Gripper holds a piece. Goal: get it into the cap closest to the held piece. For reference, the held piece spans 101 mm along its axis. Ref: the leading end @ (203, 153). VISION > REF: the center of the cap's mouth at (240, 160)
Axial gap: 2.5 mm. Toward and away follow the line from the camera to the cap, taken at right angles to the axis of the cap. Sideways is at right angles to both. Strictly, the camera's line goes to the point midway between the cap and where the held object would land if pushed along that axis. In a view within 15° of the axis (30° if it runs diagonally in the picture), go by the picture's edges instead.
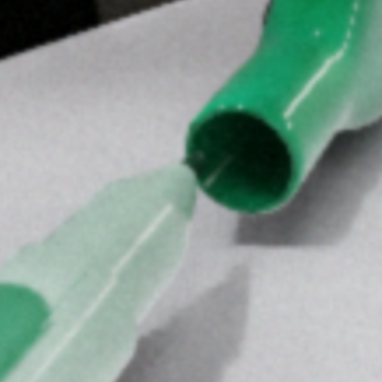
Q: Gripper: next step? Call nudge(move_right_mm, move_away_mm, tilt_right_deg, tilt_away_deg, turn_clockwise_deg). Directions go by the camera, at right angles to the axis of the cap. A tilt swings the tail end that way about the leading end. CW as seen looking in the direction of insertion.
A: nudge(2.8, -0.1, 1, 1, 0)
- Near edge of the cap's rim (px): (269, 124)
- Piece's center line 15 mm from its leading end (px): (128, 239)
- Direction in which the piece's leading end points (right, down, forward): [0.38, -0.42, 0.83]
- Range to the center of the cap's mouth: 9.6 cm
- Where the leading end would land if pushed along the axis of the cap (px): (213, 141)
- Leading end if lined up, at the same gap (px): (230, 173)
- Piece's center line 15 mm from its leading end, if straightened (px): (128, 243)
